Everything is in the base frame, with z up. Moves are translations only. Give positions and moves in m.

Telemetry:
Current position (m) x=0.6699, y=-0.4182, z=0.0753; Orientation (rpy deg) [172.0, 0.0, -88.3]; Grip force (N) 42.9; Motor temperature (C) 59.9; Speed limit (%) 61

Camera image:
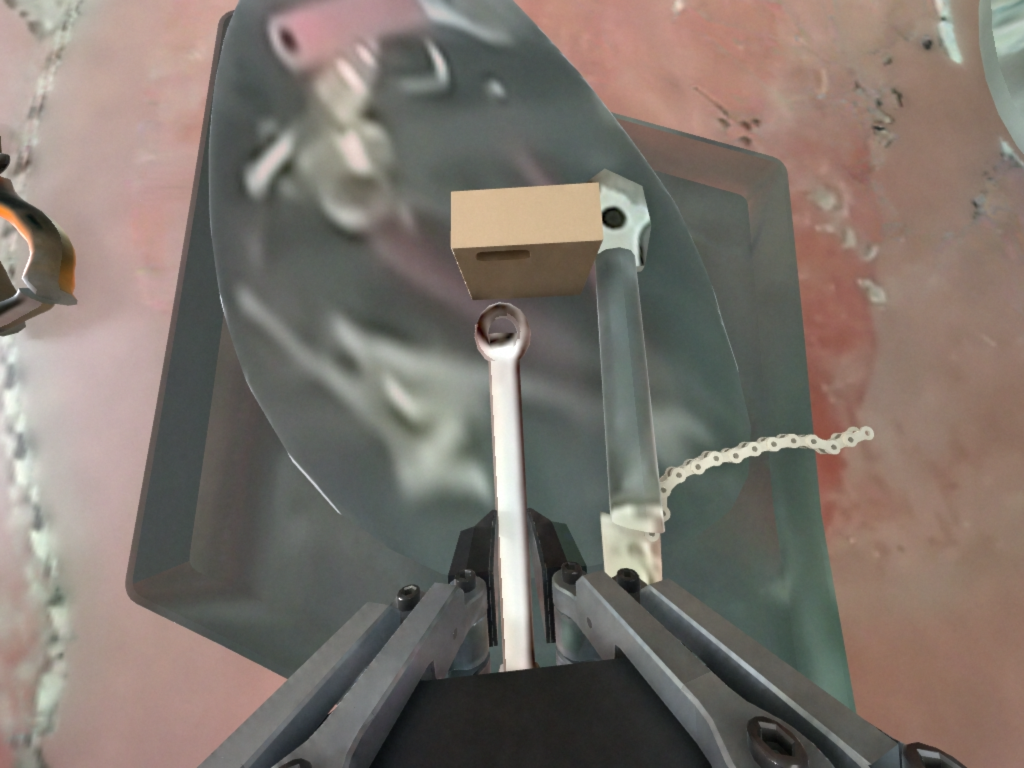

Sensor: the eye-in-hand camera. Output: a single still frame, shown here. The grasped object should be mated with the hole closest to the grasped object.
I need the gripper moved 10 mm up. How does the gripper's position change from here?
x=0.0000, y=0.0000, z=0.0100
